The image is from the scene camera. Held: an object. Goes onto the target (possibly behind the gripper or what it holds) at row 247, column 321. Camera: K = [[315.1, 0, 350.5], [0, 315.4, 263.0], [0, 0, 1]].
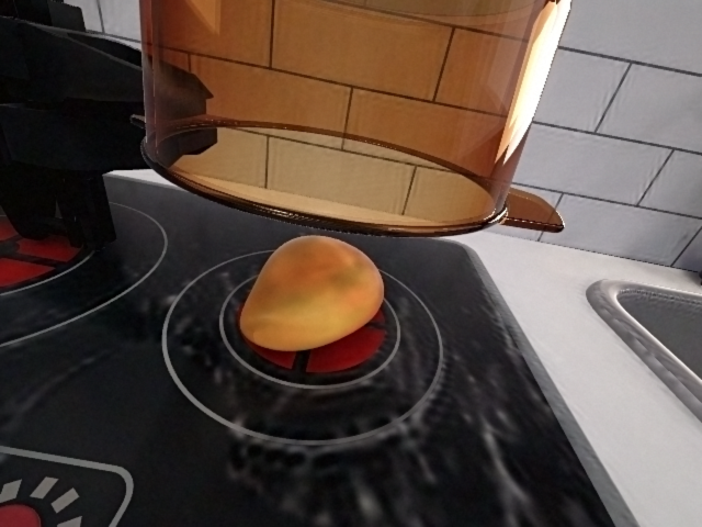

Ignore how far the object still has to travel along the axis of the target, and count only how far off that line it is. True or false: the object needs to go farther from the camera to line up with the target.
True
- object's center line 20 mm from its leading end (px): [349, 74]
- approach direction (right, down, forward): [-0.17, 0.85, 0.50]
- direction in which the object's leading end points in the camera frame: [-0.17, 0.85, 0.50]
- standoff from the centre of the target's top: 26.5 mm
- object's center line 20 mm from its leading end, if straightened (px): [349, 74]
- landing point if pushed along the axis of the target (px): [323, 251]
